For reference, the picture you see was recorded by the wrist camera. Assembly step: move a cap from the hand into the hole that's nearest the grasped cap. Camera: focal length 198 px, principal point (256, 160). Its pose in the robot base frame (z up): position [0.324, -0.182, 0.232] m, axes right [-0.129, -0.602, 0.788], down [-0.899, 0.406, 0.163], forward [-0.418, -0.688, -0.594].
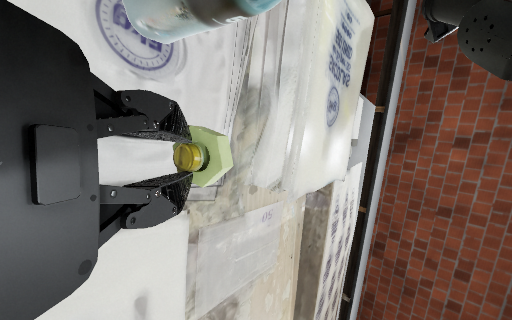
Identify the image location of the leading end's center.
(193, 157)
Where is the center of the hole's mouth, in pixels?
(196, 156)
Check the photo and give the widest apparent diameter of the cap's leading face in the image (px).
28
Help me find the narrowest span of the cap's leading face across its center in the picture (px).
21
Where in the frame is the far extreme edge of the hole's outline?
(183, 158)
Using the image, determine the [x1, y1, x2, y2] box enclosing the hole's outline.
[183, 141, 209, 172]
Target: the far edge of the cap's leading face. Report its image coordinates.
(182, 158)
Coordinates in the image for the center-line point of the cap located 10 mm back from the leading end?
(185, 157)
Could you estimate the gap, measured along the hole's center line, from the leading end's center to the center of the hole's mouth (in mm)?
2.9
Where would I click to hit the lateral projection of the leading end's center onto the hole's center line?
(194, 157)
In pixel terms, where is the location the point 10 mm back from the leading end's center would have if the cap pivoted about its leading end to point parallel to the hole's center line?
(186, 158)
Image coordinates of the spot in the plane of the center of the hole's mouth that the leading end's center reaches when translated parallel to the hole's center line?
(194, 157)
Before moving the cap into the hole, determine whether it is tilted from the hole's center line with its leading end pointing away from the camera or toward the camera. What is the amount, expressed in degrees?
4° toward
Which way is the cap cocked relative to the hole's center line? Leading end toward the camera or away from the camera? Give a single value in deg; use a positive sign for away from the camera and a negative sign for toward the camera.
-4
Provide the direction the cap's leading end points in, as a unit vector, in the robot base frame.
[-0.40, -0.89, -0.21]
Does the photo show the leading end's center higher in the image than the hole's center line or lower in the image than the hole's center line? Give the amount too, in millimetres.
0.1 mm lower
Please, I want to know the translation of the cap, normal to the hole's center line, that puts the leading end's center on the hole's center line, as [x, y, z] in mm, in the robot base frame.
[0.3, -0.6, 1.5]
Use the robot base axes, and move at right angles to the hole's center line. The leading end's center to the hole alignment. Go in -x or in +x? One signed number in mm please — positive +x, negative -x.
+0.3
